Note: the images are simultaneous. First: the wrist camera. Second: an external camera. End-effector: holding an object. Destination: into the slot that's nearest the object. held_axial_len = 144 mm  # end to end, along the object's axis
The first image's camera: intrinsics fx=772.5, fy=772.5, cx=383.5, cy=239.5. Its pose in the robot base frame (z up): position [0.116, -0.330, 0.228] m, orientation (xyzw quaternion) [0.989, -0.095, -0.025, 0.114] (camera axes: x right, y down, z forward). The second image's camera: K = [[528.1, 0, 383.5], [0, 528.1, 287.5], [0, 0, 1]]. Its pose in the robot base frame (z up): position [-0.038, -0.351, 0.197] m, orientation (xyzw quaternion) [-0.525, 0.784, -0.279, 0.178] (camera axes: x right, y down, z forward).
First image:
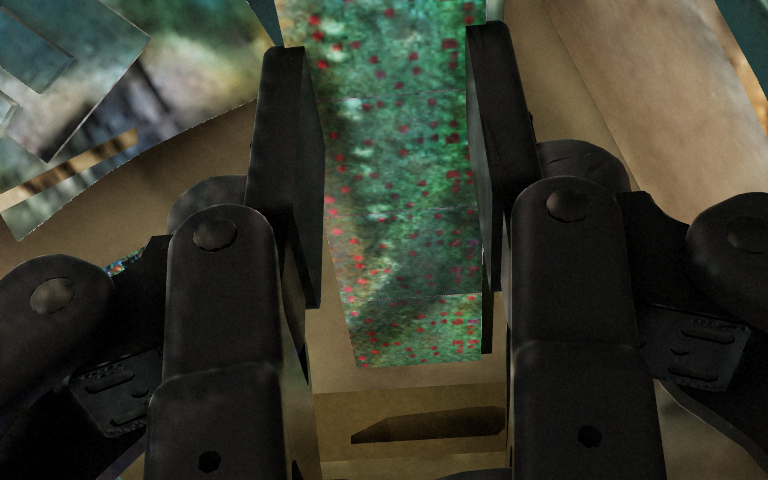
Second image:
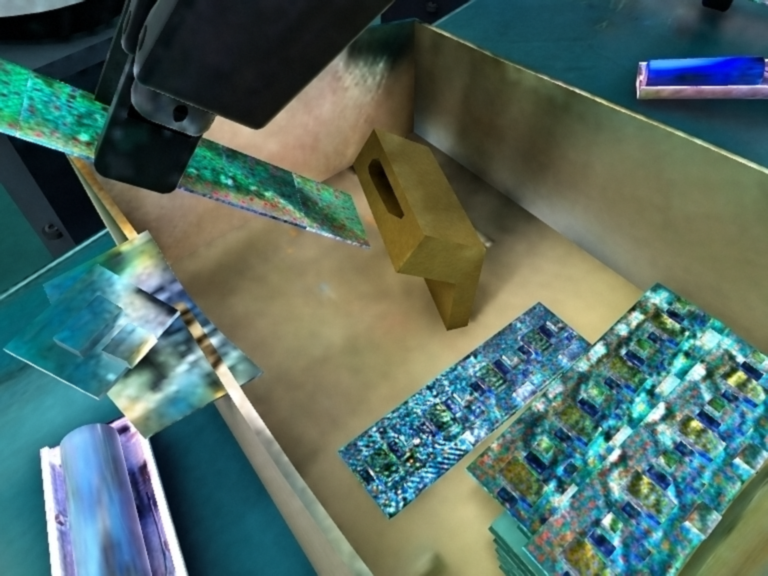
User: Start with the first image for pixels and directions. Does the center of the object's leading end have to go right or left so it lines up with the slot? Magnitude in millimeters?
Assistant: 0.1 mm right
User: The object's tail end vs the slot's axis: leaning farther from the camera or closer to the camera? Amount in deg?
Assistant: 6.3° closer
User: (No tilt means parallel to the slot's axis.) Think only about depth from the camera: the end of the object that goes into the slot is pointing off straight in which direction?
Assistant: Away from the camera
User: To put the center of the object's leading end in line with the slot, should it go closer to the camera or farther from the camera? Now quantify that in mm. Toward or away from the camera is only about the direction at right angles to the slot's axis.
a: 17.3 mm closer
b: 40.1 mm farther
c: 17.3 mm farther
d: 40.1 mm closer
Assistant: a
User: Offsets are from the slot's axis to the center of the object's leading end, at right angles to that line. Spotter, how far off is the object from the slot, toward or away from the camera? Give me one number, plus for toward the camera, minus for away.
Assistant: -17.3 mm
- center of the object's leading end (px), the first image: (424, 357)
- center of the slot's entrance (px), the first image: (430, 424)
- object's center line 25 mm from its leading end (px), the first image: (418, 299)
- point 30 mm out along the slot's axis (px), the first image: (423, 344)
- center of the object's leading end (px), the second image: (356, 220)
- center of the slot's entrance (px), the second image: (384, 190)
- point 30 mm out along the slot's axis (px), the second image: (315, 169)
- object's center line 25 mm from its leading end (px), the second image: (303, 202)
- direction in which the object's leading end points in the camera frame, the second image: [0.76, 0.20, 0.62]
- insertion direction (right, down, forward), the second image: [0.82, 0.13, 0.56]
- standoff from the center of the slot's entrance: 3.1 mm
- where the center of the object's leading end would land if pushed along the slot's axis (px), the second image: (363, 222)
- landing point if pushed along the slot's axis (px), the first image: (424, 365)
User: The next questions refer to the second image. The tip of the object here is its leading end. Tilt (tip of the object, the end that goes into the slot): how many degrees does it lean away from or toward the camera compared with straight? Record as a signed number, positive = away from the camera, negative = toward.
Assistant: 3.7°
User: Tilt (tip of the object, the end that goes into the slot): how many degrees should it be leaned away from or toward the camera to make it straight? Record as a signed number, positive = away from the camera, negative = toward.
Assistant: -3.7°
